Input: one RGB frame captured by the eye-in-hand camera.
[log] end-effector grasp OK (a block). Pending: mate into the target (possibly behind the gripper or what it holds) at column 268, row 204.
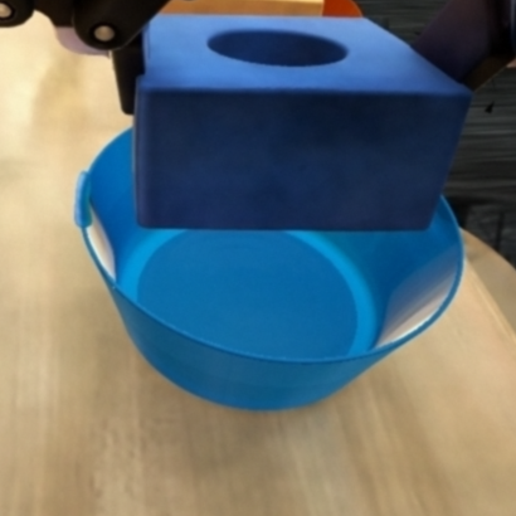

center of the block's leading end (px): [257, 168]
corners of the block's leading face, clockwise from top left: [133, 120], [344, 124], [432, 237], [129, 233]
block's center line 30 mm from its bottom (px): [270, 71]
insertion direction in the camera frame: [-0.04, 0.69, 0.72]
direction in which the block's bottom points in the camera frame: [-0.03, 0.83, 0.56]
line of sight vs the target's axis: 50°
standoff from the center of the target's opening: 11.6 mm
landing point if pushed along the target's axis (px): [251, 197]
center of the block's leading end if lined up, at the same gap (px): [275, 175]
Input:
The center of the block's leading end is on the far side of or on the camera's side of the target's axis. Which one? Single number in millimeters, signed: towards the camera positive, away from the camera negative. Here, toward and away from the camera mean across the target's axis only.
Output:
-1.7
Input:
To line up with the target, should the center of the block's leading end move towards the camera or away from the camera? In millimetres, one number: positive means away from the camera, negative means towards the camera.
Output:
-1.7
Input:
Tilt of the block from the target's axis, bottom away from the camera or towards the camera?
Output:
towards
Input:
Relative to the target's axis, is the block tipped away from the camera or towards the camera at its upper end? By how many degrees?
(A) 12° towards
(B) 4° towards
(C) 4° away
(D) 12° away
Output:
D
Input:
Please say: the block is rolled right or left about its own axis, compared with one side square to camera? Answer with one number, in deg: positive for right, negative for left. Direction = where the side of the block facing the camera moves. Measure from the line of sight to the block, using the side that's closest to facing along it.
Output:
13
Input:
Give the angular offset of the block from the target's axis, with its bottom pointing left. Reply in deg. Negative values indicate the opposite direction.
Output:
-4
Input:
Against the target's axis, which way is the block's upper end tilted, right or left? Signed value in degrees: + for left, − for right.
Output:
4
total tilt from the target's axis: 12°
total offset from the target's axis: 6.0 mm
